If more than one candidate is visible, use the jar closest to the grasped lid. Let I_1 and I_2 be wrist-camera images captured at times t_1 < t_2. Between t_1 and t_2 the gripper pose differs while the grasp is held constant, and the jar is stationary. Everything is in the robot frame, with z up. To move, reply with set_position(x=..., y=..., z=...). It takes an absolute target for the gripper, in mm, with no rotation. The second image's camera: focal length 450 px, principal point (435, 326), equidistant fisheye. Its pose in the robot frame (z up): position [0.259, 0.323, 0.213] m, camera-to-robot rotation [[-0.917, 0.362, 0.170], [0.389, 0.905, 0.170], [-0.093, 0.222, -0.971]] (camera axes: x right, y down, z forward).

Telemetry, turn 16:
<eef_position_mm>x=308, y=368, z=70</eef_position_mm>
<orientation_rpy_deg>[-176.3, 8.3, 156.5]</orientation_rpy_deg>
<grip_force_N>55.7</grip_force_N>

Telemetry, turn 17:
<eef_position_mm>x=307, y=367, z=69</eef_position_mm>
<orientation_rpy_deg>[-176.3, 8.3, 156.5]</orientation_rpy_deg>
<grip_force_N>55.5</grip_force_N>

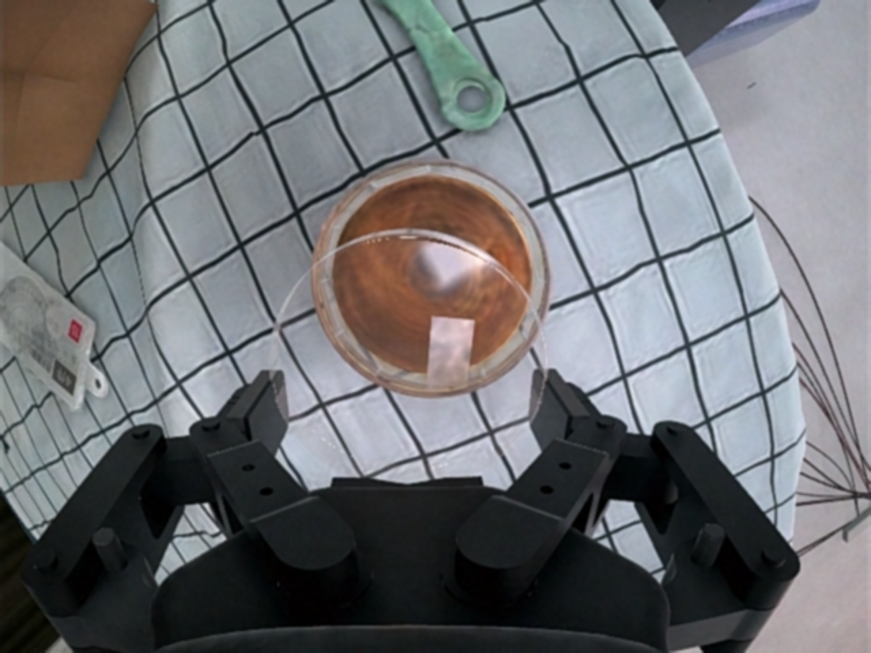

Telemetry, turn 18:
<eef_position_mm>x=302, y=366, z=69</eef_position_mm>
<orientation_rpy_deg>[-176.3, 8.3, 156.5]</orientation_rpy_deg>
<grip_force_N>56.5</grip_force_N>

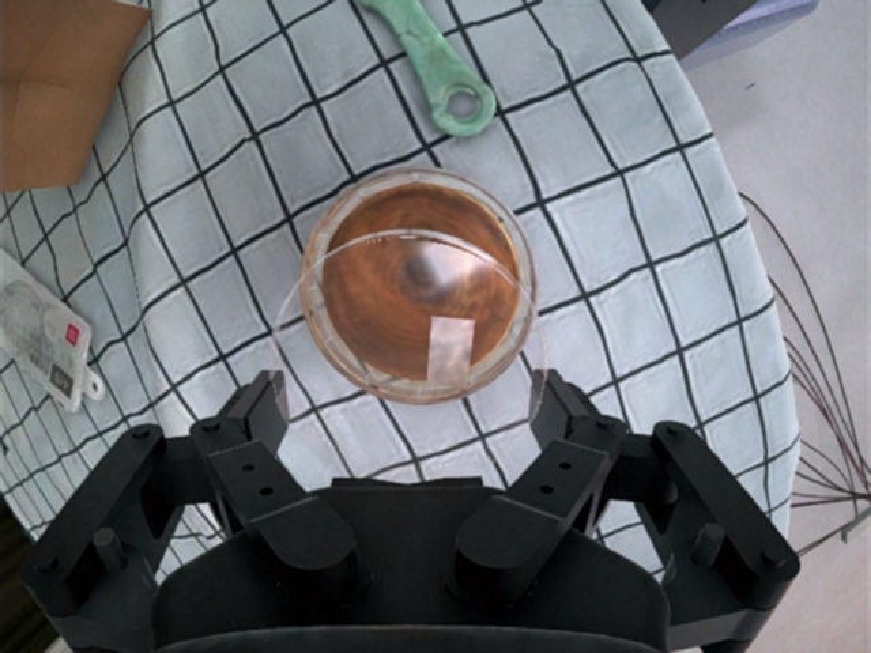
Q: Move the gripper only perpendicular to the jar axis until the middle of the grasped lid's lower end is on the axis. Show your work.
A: Now at x=302, y=366, z=69
Move by x=-9, y=-20, z=0
x: 302 - 9 = 293
y: 366 - 20 = 346
z: 69 + 0 = 69
Answer: set_position(x=293, y=346, z=69)

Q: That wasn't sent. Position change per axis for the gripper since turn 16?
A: x=-6, y=-2, z=-1

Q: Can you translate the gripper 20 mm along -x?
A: set_position(x=282, y=366, z=69)
